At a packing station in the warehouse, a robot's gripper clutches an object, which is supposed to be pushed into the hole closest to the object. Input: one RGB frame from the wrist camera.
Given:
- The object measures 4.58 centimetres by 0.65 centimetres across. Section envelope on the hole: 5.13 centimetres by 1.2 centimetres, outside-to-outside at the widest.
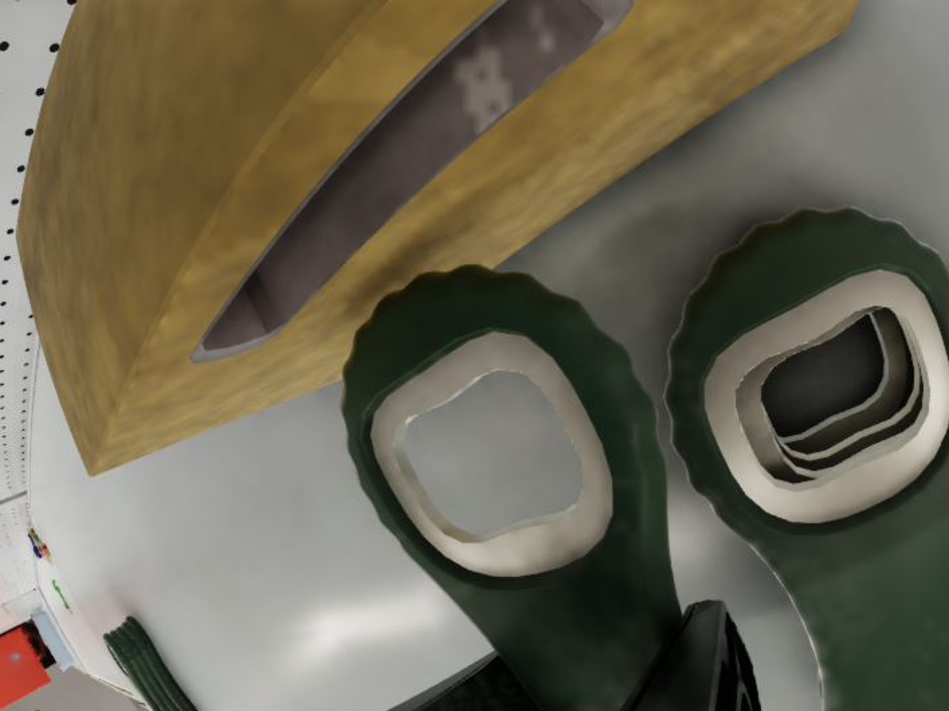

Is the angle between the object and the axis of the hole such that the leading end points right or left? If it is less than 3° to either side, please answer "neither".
neither
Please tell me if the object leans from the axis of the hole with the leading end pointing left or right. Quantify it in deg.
0°
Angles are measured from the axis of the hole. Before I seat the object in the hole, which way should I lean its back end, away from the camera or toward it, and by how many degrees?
Away from the camera, by 2 degrees.
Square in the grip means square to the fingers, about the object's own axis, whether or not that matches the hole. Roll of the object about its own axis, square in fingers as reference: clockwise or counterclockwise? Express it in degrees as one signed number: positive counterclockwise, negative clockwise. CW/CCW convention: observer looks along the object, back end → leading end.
5
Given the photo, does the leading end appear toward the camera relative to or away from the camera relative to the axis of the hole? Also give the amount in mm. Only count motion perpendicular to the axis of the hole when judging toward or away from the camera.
away, 21.9 mm
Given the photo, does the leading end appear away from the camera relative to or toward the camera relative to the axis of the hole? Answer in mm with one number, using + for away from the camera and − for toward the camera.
21.9
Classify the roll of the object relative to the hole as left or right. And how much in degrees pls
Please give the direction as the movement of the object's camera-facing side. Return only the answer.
left, 5°
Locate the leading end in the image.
(387, 295)
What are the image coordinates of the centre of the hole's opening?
(360, 201)
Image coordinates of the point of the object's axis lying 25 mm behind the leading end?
(488, 467)
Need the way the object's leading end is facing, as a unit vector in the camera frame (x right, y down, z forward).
[-0.51, -0.86, 0.07]
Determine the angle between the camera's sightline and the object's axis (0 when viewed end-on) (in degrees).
73°
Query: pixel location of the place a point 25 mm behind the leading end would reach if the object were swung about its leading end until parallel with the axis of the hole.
(487, 467)
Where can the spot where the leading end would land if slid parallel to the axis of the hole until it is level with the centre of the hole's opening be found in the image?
(376, 277)
